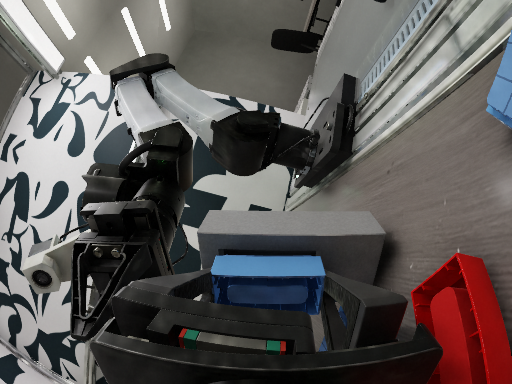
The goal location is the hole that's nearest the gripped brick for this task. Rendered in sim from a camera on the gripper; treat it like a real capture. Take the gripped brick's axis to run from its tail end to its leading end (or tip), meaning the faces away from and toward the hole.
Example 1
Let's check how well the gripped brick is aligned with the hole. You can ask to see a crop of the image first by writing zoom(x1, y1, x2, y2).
zoom(180, 170, 360, 350)
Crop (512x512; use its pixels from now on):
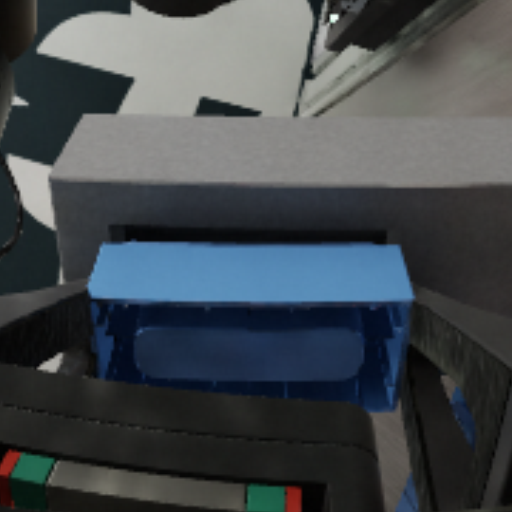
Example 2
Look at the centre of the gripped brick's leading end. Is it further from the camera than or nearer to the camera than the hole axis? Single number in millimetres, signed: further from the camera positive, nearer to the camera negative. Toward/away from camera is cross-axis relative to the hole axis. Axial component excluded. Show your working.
Leading end at [250, 290], hole at [253, 288]
Gap along the axis ≈ 3.6 mm
Pushed straight in, it lands at [251, 280]
Its miss has a component of 7.6 px nearer to the camera
Scale that way ≈ 3.34 px/mm
Offset = 7.6 / 3.34 = 2.3 mm
Final answer: -2.3
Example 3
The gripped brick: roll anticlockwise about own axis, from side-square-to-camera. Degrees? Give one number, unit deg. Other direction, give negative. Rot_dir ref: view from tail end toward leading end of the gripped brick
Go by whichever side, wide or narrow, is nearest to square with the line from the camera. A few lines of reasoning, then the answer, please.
Across its leading end, its midline runs from [123, 286] to [378, 288]
Square to the camera, that would run from [123, 284] to [377, 290]
So it's rolled about 1° anticlockwise
Final answer: 1
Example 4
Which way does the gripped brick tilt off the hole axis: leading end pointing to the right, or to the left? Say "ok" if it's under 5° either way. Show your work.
Leading end at [250, 290]
20 mm back along its center line: [249, 347]
If it were straight, that would be at [247, 348]
The difference has a component of 1.7 px to the right
At about 4.87 px/mm, that's 1.7 / 4.87 = 0.3 mm
Its tail end leans asin(0.3 / 20) = 1° that way, so its leading end points to the left
Final answer: ok
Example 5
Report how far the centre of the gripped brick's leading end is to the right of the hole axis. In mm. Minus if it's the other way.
-0.5
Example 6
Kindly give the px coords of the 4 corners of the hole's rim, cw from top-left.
[108, 223], [400, 229], [384, 341], [121, 334]
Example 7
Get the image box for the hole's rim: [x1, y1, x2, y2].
[108, 223, 400, 341]
